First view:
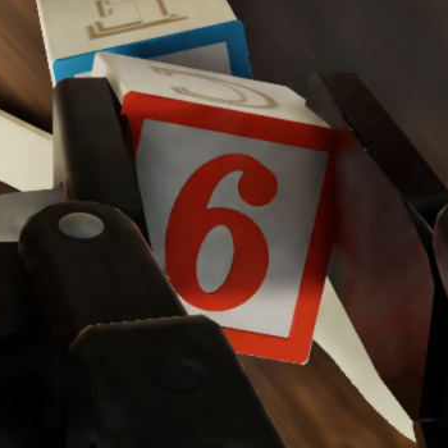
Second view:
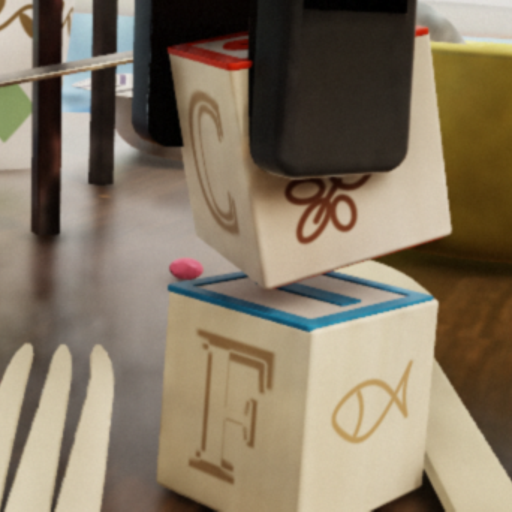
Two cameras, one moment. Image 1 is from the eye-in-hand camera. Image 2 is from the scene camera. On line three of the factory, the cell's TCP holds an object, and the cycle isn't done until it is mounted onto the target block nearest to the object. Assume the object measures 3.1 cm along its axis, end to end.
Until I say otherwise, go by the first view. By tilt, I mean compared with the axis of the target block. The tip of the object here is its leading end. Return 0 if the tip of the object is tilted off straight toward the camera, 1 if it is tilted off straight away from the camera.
1
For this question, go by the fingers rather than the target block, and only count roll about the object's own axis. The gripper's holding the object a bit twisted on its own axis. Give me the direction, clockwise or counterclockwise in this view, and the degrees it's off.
Clockwise, 11°
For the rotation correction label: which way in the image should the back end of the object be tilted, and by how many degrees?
Left, 4°
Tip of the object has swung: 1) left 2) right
1
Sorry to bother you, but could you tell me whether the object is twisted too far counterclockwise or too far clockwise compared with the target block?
Clockwise
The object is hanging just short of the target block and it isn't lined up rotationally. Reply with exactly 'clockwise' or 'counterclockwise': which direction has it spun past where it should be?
clockwise
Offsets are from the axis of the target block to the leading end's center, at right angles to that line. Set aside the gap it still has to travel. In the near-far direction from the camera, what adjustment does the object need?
Move it nearer the camera.
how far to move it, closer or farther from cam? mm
closer, 2.6 mm
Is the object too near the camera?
No
